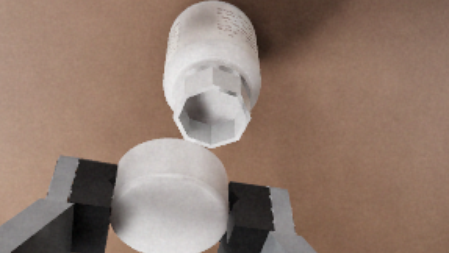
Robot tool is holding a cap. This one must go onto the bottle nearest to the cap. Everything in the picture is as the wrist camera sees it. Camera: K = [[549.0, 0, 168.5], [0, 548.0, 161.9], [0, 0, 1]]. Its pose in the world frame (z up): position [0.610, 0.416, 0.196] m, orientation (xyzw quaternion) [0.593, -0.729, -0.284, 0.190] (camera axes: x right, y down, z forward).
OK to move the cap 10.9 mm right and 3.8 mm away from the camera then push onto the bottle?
Yes. It's already straight, so go ahead.
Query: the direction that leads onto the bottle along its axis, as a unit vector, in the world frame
[0.00, 0.00, -1.00]
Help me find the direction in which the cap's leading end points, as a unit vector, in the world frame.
[0.03, 0.00, -1.00]
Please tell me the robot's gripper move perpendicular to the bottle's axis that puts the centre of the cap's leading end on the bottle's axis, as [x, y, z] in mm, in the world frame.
[-6.2, -9.8, 0.0]
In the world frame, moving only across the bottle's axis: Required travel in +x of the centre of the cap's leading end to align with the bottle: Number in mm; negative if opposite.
-6.2
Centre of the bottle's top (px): (212, 118)
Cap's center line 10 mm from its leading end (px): (169, 208)
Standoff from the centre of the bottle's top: 34.7 mm
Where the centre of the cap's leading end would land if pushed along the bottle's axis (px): (177, 106)
